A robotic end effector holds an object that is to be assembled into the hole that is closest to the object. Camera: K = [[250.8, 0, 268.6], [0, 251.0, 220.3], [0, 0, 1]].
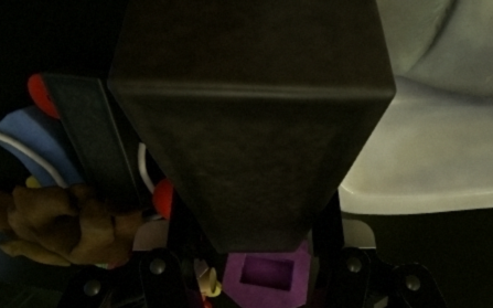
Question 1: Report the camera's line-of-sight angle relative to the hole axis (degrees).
10
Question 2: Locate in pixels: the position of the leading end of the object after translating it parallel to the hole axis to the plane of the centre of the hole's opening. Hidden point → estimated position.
(256, 263)
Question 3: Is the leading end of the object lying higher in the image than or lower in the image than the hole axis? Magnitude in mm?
8 mm higher
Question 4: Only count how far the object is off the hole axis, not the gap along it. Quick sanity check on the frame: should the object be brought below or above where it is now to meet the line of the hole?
Below
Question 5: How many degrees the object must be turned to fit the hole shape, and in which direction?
10° clockwise
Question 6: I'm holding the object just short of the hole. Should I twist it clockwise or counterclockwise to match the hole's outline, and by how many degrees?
Clockwise, 10 degrees.
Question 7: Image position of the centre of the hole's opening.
(267, 271)
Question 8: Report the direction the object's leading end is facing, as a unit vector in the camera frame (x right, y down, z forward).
[-0.04, 0.34, 0.94]
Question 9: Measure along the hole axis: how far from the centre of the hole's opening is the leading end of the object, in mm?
Unclear when looking along the axis: roughly 86 to 113 mm. A look from the side would help.
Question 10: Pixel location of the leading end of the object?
(257, 231)
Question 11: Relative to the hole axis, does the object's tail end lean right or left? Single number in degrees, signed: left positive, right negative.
0
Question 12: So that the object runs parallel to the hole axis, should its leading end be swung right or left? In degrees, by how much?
0 degrees
